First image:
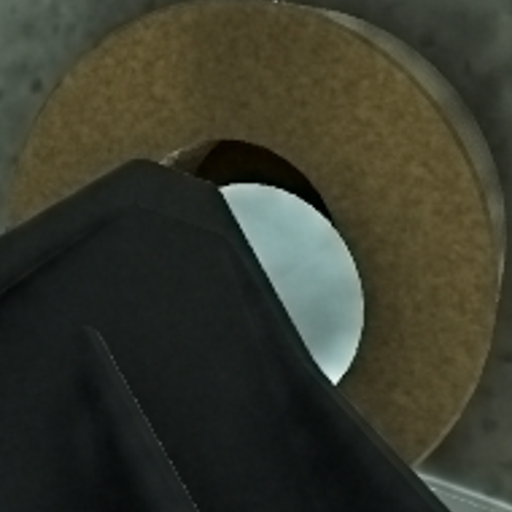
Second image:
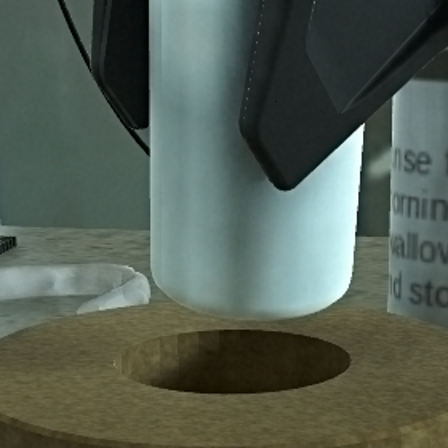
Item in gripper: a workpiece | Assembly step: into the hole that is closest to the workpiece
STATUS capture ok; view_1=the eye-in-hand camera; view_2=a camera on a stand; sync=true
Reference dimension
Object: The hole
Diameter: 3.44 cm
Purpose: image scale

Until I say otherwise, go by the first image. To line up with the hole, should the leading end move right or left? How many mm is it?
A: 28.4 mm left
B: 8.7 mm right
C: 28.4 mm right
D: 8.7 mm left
D

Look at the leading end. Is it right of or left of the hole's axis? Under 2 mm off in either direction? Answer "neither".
right

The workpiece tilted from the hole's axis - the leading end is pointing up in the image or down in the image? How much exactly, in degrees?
up, 4°

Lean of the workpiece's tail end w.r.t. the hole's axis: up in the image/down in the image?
down

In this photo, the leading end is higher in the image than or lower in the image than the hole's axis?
lower

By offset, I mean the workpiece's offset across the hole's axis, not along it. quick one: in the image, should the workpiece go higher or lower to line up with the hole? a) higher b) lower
a

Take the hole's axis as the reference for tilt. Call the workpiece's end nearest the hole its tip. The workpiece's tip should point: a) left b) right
a

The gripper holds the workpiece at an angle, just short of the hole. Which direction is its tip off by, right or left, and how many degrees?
Right, 10 degrees
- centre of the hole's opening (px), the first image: [227, 253]
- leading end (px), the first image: [266, 288]
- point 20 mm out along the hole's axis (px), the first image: [179, 286]
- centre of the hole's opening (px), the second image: [233, 359]
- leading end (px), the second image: [251, 283]
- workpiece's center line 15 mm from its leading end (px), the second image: [254, 187]
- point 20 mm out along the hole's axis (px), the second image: [231, 222]
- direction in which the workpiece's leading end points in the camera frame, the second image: [-0.07, 0.86, 0.51]
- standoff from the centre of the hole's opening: 9.3 mm
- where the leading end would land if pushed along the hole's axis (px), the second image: [251, 343]
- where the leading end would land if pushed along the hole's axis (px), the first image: [283, 272]

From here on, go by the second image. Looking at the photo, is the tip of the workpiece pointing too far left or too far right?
It's pointing too far left.

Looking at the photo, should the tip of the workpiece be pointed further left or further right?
It should be pointed further right.
